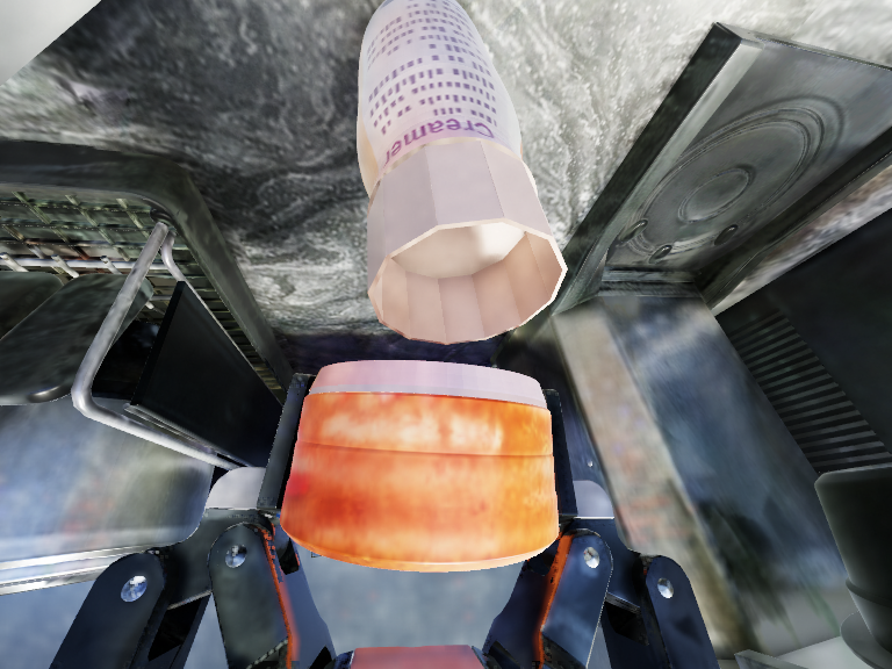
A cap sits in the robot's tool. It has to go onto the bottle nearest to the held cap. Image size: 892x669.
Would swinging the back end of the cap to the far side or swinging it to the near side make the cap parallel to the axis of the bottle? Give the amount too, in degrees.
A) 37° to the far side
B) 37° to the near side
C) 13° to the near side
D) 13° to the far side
C

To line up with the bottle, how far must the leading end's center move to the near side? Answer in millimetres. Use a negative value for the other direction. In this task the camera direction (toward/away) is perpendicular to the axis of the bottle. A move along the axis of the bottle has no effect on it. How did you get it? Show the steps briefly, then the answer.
Leading end at [430, 382], bottle at [467, 296]
Gap along the axis ≈ 25.8 mm
Pushed straight on, it lands at [423, 314]
Its miss has a component of 11.1 px to the far side
Scale that way ≈ 1.67 px/mm
Offset = 11.1 / 1.67 = 6.6 mm
Answer: 6.6

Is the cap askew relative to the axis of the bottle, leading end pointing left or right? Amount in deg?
Right, 11°
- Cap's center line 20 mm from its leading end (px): [426, 450]
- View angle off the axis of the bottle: 54°
